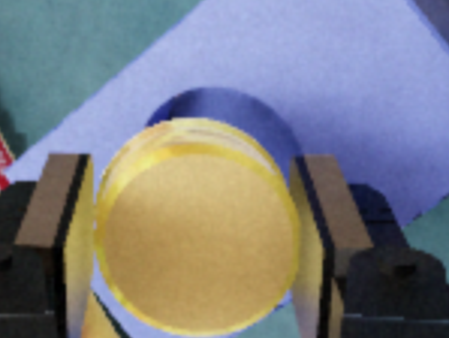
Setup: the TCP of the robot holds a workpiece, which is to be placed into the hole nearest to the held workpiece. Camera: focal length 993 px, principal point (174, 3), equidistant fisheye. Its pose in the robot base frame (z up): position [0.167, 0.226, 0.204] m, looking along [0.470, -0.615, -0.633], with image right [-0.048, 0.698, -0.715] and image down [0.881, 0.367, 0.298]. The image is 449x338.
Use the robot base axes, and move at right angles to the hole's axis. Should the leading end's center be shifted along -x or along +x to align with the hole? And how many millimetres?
0.6 mm +x
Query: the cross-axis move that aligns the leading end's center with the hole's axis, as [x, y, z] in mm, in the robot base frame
[0.6, -2.1, 1.1]
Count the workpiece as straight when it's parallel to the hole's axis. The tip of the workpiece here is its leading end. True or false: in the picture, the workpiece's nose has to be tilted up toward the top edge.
True
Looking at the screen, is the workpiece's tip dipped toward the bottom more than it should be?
Yes
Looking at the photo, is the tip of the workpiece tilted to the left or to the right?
To the left.
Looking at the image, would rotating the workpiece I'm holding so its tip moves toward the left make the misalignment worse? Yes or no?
Yes
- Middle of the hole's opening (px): (219, 173)
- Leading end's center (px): (192, 211)
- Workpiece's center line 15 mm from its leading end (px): (194, 232)
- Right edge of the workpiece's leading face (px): (288, 216)
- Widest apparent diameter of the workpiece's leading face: 193 px
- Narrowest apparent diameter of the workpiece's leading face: 183 px
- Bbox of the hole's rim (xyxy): [136, 86, 306, 255]
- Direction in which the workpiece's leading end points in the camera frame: [0.00, -0.01, 1.00]
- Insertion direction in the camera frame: [0.36, -0.15, 0.92]
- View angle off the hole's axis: 26°
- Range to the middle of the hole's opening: 19.1 cm
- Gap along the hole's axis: 21.4 mm
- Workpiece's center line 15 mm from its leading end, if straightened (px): (159, 243)
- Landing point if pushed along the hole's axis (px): (231, 173)
